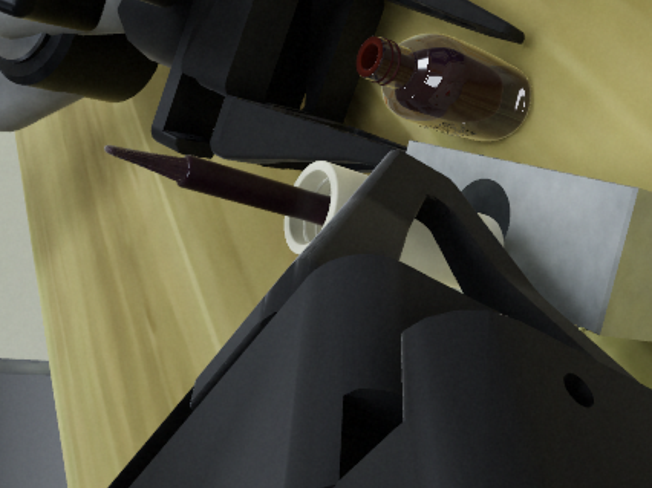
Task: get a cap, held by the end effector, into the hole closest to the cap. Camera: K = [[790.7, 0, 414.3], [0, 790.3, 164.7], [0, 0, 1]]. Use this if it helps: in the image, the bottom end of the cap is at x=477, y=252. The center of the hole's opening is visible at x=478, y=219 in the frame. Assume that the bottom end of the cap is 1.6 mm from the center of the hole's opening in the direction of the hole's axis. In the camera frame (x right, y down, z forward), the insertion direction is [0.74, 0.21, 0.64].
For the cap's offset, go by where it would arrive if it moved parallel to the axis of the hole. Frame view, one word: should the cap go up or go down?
up

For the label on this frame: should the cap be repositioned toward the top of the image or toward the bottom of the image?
Top

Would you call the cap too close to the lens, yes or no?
Yes

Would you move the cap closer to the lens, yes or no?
No

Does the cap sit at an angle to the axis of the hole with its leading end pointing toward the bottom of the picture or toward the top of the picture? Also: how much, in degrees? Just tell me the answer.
Down, 2.9°

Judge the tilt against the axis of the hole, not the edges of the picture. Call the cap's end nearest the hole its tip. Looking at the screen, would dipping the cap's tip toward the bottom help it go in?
No

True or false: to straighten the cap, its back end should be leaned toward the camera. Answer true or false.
true

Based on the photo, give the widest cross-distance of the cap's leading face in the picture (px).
77 px

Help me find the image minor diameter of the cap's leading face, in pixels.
52 px

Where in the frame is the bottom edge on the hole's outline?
x=470, y=260

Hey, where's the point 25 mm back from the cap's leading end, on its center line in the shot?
x=380, y=226

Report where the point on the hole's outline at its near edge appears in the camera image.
x=509, y=225

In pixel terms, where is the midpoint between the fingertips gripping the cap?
x=392, y=200

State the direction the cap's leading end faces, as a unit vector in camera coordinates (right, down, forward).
[0.77, 0.26, 0.58]

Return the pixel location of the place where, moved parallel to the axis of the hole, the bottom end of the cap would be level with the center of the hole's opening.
x=482, y=254

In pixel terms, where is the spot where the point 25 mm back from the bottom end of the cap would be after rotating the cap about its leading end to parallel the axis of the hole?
x=383, y=234
